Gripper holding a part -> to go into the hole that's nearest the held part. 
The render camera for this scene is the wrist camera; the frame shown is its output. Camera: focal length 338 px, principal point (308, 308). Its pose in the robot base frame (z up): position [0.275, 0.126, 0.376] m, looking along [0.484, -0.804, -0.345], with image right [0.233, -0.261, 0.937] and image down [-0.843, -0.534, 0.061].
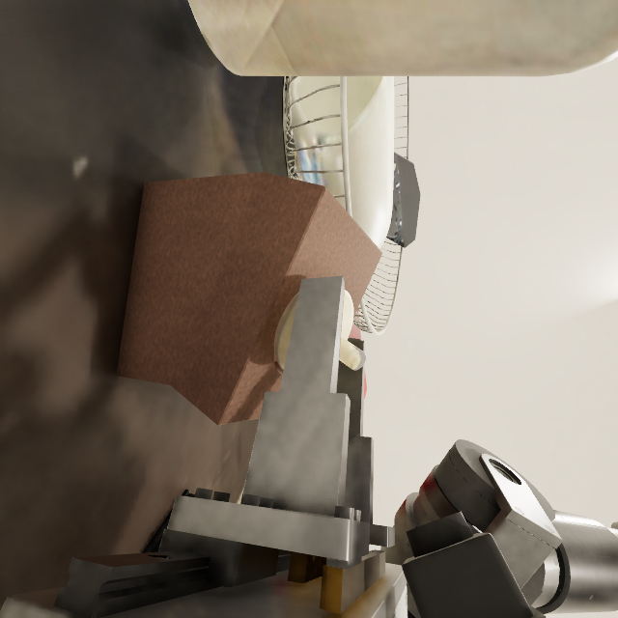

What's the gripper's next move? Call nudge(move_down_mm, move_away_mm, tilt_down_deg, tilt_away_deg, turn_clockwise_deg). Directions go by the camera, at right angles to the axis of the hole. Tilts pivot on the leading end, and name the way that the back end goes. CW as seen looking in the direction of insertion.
nudge(4.4, 18.8, 1, 1, 0)
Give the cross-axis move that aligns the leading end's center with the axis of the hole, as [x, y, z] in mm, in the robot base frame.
[1.3, -19.3, 0.5]
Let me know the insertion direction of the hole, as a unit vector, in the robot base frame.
[0.38, 0.00, -0.93]
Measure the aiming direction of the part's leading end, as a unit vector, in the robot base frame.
[0.36, -0.02, -0.93]
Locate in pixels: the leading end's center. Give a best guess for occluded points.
(305, 326)
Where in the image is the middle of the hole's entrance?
(303, 336)
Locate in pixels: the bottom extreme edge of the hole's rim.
(283, 374)
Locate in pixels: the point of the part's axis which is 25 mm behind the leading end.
(355, 350)
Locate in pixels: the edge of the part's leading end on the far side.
(324, 336)
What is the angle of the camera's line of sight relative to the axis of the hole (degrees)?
61°
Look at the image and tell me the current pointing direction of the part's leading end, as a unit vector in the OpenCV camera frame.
[-0.78, -0.35, 0.51]
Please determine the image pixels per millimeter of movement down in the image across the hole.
2.1
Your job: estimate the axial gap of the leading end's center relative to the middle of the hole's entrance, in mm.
8.9 mm
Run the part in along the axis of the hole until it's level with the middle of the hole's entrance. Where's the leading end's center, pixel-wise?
(289, 318)
